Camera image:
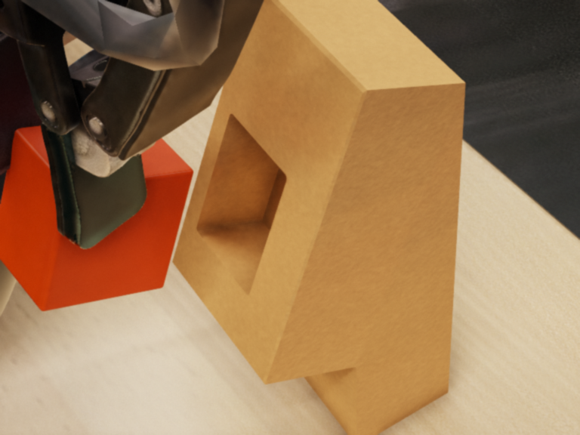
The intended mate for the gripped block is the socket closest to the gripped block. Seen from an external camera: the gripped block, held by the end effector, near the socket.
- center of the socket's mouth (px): (239, 204)
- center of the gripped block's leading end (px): (151, 201)
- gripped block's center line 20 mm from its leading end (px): (84, 211)
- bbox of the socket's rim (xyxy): [195, 111, 287, 296]
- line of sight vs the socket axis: 57°
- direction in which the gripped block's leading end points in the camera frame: [0.78, -0.14, 0.60]
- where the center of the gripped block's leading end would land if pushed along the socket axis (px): (224, 192)
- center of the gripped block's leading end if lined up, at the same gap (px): (166, 213)

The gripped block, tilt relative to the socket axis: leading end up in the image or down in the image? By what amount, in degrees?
up, 2°

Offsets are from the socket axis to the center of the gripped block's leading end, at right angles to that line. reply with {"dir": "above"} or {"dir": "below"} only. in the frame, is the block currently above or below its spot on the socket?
{"dir": "above"}

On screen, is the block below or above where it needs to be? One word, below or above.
above

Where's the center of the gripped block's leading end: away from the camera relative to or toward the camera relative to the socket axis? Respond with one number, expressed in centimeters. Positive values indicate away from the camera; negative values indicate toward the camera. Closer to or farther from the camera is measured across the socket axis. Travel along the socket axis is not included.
0.7

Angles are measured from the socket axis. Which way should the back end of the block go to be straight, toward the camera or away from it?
Away from the camera, by 3°.

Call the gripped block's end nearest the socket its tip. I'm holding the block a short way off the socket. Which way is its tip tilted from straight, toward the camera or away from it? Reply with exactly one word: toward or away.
away

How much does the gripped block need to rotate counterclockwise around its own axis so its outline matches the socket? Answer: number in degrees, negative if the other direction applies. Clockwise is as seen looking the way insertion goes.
-2

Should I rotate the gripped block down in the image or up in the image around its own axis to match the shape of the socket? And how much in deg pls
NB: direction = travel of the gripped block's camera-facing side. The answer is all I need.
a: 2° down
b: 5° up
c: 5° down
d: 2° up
a

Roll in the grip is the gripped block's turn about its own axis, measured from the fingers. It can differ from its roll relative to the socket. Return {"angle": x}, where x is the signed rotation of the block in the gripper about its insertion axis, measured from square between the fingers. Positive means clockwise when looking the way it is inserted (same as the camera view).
{"angle": 3}

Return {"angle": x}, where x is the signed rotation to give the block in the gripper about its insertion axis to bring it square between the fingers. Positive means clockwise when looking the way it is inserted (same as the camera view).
{"angle": -3}
